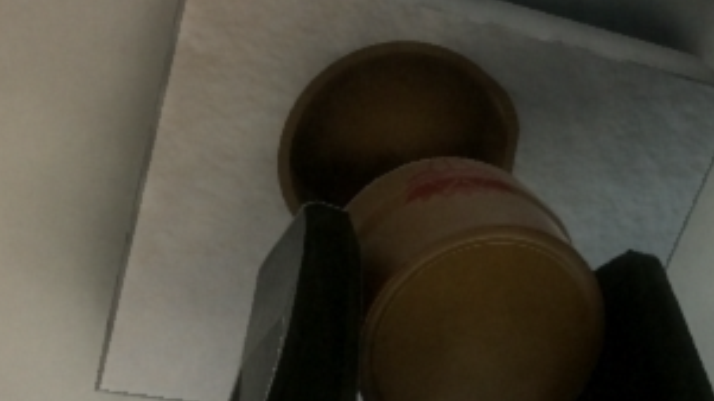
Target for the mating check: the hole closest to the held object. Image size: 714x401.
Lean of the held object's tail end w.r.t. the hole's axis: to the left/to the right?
Right
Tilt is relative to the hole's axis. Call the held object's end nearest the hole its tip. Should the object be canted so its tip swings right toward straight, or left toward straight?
Right
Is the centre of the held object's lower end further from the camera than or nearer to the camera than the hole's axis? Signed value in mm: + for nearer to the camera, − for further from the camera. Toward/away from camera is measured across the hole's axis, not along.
-5.3
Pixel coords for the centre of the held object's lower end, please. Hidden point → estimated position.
(435, 267)
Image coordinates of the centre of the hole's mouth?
(401, 157)
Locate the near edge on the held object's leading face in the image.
(393, 163)
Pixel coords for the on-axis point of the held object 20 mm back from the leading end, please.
(479, 338)
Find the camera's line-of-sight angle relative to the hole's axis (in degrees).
25°
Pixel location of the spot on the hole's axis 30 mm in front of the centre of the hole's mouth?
(436, 244)
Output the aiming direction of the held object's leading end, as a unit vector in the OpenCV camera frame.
[-0.29, -0.37, 0.88]
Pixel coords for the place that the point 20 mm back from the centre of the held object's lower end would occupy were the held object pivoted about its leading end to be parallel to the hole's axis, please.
(466, 347)
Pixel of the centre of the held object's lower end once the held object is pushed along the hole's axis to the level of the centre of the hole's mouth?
(404, 187)
